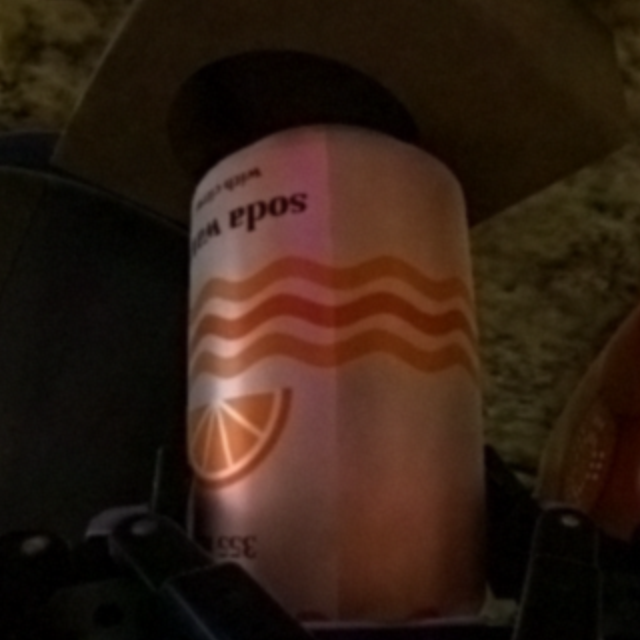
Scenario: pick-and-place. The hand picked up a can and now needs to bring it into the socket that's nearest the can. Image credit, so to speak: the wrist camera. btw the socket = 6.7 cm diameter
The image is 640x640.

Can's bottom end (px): [326, 172]
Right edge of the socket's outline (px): [419, 179]
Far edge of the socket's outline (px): [279, 223]
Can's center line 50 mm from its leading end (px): [333, 364]
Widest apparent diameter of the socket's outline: 261 px
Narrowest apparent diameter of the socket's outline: 172 px
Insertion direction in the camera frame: [0.20, -0.93, 0.30]
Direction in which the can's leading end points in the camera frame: [0.00, -0.99, 0.11]
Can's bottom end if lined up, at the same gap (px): [288, 169]
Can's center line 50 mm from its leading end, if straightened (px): [291, 344]
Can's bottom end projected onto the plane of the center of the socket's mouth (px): [330, 152]
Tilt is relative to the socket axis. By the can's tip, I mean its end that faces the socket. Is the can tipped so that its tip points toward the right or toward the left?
Its tip points toward the left.
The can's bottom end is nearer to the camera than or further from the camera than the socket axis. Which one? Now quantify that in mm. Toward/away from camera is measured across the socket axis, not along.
Nearer, 1.9 mm
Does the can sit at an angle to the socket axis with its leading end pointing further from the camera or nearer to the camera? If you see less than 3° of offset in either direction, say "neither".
Nearer
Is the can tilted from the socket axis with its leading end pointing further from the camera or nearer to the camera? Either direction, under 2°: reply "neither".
Nearer
